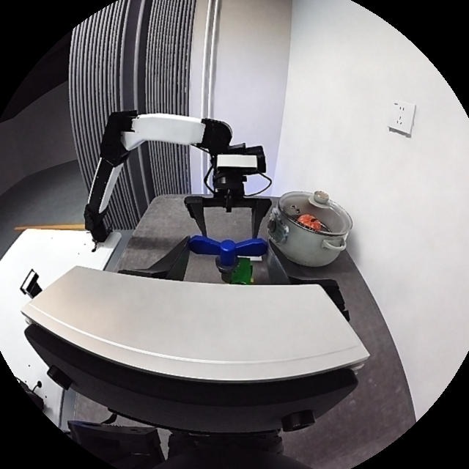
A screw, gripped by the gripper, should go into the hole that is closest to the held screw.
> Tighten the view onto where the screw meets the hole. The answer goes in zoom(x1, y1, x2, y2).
zoom(190, 230, 290, 330)
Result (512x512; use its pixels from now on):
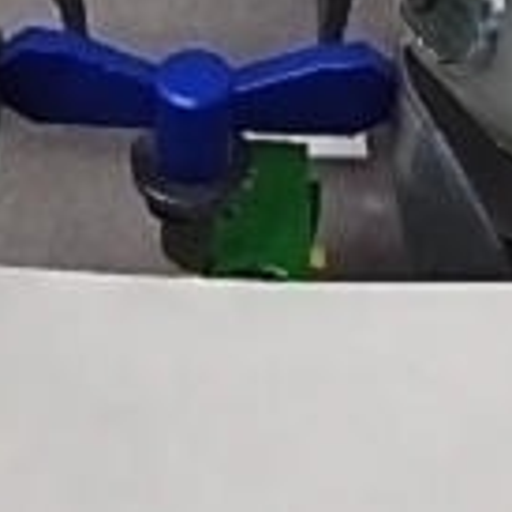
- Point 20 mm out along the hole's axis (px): [267, 250]
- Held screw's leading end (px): [188, 248]
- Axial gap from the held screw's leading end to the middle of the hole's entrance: 15.6 mm
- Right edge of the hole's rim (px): [303, 305]
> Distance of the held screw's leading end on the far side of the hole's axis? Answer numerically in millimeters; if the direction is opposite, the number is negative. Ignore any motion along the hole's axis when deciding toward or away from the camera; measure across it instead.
+1.8
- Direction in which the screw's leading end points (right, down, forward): [-0.06, 0.76, 0.64]
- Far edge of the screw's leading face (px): [191, 226]
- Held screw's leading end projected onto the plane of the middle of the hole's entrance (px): [186, 288]
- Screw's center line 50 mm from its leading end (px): [195, 83]
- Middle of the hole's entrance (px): [259, 302]
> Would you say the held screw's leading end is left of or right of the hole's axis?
Left
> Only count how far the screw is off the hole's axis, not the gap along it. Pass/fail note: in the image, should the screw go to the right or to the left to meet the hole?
To the right
